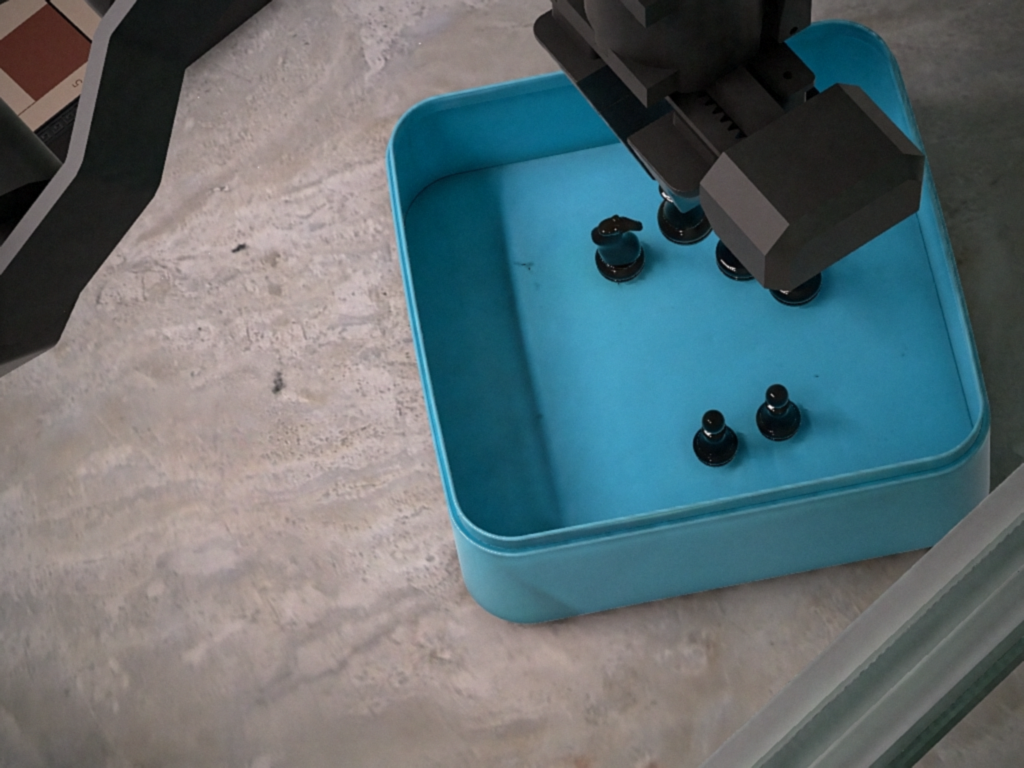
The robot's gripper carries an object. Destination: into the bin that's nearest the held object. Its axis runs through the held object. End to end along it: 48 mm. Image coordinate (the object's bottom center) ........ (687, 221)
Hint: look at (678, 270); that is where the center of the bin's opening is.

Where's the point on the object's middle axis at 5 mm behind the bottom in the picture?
(685, 214)
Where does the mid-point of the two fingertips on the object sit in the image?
(674, 187)
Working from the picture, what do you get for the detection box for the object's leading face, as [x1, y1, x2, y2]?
[658, 195, 716, 246]
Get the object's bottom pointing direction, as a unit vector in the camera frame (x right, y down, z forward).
[0.17, 0.43, 0.88]
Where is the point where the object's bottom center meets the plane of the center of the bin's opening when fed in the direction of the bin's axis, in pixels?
(688, 226)
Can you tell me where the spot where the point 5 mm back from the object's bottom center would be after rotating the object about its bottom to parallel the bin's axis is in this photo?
(686, 213)
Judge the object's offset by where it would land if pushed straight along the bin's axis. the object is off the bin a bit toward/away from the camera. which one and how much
away, 16.9 mm
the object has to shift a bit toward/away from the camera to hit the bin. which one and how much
toward, 16.9 mm
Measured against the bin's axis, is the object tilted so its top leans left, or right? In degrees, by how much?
Left, 4 degrees
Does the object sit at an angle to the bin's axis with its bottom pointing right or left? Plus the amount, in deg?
Right, 4 degrees
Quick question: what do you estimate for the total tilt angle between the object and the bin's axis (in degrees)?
5 degrees
